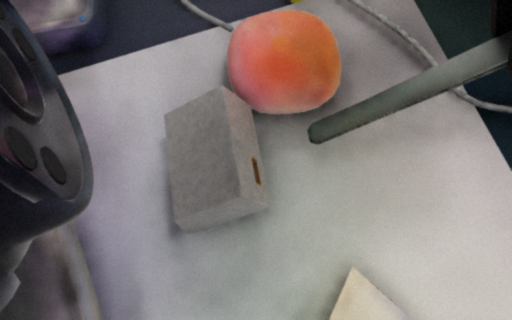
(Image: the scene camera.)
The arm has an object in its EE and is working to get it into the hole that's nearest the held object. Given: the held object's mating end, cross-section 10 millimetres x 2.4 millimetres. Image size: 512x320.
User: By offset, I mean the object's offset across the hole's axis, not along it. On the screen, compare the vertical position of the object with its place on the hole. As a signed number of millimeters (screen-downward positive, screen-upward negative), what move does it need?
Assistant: +5.1 mm
